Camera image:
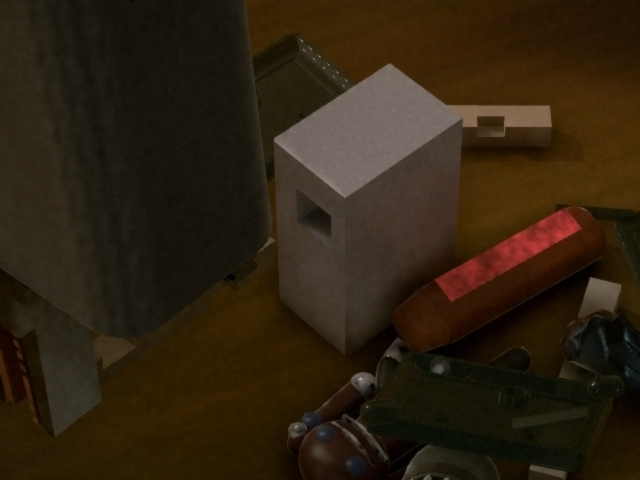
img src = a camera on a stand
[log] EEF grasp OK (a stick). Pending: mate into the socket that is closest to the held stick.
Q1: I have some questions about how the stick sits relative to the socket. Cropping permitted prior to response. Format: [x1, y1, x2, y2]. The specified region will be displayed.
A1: [200, 110, 380, 290]
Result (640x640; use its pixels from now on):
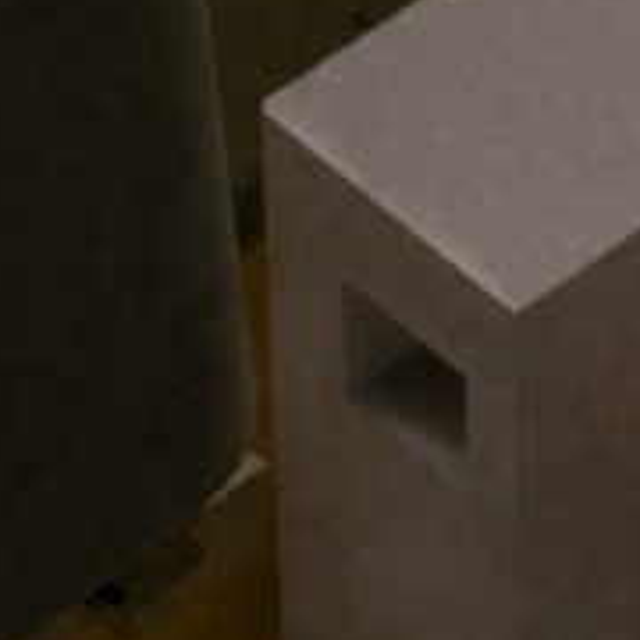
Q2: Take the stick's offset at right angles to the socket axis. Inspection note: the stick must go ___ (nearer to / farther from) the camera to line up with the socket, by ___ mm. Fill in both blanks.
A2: Farther from, 6 mm
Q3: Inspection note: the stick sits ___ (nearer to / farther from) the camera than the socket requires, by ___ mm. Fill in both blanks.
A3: Nearer to, 6 mm
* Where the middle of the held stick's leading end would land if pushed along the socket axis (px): (420, 343)
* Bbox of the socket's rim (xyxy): [341, 276, 467, 496]
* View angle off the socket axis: 64°
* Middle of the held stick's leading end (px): (219, 479)
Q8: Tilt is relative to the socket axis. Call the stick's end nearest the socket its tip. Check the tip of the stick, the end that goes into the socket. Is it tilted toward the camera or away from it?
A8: Away from it
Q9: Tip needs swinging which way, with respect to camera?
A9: Toward the camera.
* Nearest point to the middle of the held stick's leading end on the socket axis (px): (205, 522)
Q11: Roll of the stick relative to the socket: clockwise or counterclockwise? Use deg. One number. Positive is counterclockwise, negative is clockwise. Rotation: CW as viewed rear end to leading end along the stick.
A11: 2
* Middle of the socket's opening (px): (404, 386)
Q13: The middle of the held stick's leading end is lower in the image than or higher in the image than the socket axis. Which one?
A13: Higher
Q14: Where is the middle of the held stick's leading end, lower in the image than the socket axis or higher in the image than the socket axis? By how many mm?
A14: Higher, 2 mm
